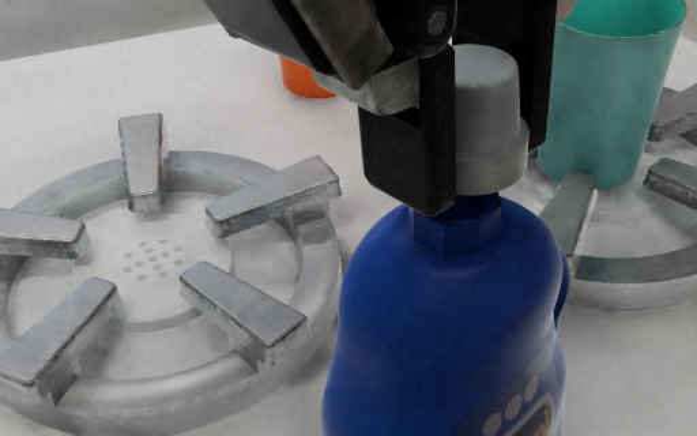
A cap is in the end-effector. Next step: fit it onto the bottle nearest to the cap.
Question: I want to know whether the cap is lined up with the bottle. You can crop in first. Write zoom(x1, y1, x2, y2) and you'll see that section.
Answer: zoom(320, 0, 580, 260)
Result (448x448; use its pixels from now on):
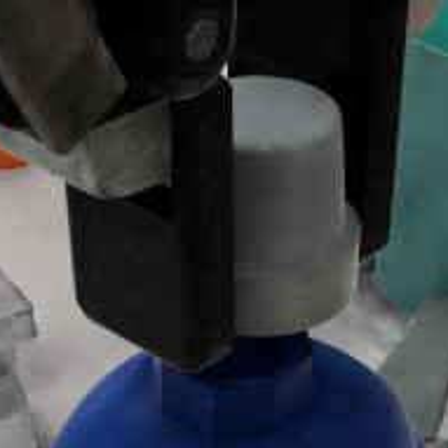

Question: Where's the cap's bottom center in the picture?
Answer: [254, 282]

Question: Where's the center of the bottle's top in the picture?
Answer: [232, 337]

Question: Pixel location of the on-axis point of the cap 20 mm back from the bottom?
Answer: [258, 136]

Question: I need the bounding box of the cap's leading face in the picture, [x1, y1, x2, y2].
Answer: [152, 231, 356, 338]

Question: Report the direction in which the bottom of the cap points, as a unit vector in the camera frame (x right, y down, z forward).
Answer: [0.04, 0.82, 0.57]

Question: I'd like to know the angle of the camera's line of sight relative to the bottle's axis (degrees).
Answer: 51°

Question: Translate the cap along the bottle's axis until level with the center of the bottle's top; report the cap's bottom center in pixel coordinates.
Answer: [252, 307]

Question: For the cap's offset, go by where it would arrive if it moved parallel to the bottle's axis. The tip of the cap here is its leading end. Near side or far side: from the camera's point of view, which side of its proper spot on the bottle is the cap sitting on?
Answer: Far side

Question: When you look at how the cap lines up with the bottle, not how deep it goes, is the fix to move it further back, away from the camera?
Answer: No

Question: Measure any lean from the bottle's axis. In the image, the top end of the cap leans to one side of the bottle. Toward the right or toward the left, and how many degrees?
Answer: Toward the left, 2°

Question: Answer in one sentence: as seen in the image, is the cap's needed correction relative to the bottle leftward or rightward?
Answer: Its needed correction is leftward.

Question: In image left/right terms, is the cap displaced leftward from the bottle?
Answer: No

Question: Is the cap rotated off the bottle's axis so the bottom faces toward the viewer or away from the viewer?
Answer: toward

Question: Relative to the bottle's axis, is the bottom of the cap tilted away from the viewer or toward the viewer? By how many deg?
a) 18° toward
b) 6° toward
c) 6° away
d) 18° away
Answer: b
